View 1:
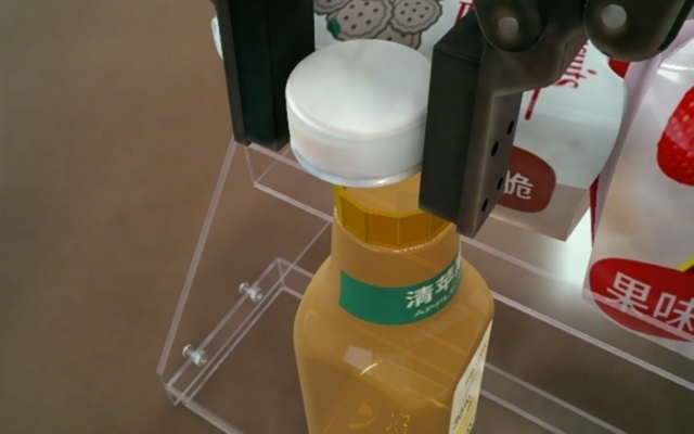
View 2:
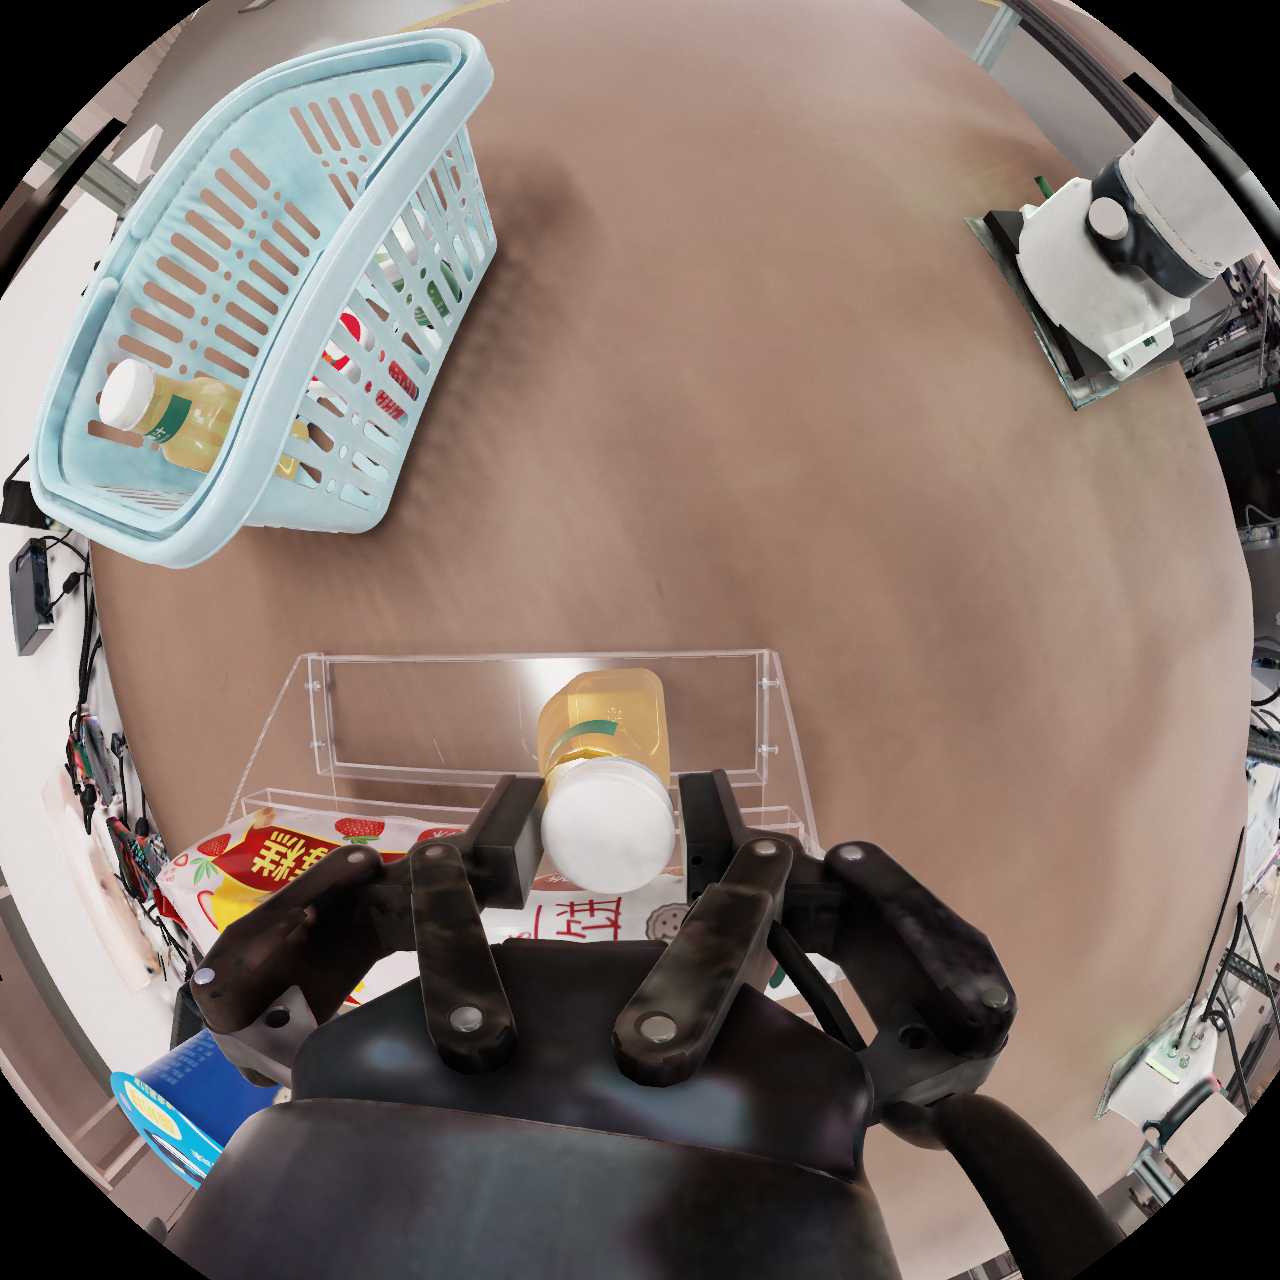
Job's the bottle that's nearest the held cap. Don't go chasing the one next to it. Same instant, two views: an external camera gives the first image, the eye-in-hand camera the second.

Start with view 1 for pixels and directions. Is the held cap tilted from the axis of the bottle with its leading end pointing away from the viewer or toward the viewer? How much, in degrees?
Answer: 1° toward
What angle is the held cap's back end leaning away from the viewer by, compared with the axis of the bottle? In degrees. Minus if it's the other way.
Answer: 1
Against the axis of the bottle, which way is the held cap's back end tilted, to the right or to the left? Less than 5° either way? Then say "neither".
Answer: neither
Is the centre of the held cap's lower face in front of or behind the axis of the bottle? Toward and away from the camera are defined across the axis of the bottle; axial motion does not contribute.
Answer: Behind
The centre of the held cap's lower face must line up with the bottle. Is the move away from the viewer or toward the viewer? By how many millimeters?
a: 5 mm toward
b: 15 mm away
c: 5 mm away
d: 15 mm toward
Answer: a
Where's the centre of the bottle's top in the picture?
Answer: [395, 170]
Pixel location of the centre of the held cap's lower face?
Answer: [365, 135]
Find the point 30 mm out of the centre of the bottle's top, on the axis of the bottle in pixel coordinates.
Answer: [396, 78]
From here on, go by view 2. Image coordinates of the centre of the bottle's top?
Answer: [585, 806]
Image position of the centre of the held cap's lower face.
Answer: [611, 815]
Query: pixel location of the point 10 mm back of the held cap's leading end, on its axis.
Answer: [609, 828]
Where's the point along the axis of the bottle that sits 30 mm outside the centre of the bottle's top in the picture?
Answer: [572, 843]
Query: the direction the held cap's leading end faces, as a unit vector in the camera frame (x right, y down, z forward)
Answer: [0.02, -0.05, 1.00]
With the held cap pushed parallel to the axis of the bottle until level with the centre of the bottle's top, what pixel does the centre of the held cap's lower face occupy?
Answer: [613, 806]
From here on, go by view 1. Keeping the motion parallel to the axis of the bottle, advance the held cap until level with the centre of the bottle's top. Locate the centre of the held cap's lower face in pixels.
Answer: [366, 158]
